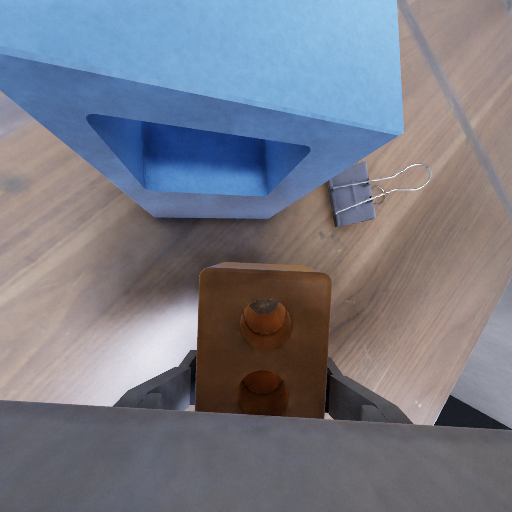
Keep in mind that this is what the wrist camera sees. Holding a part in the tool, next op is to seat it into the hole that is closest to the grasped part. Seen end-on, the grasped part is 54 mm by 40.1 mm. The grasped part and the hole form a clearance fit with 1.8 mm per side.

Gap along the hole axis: 37.4 mm

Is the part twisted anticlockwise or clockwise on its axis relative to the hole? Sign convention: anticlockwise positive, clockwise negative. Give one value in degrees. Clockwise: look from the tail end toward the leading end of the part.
18

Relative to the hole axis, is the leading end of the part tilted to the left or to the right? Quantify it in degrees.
5 degrees right

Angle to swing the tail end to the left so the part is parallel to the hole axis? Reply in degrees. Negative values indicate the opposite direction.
-5
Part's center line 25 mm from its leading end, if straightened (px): [266, 315]
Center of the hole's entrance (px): [214, 173]
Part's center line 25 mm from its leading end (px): [262, 314]
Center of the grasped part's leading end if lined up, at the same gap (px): [219, 272]

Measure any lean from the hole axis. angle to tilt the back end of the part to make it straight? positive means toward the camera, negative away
+2°

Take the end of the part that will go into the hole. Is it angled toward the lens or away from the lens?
Toward the lens

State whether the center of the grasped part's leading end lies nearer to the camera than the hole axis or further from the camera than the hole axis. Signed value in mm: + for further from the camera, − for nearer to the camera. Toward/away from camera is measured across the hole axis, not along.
21.0

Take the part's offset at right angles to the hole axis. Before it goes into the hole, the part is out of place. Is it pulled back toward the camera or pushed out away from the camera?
Pushed out
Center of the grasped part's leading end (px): [264, 266]
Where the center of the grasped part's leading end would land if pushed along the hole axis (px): [260, 192]

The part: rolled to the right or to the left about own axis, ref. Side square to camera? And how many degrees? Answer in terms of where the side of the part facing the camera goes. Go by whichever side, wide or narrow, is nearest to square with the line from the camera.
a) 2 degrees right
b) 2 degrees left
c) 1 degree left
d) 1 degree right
a
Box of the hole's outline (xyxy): [78, 111, 315, 196]
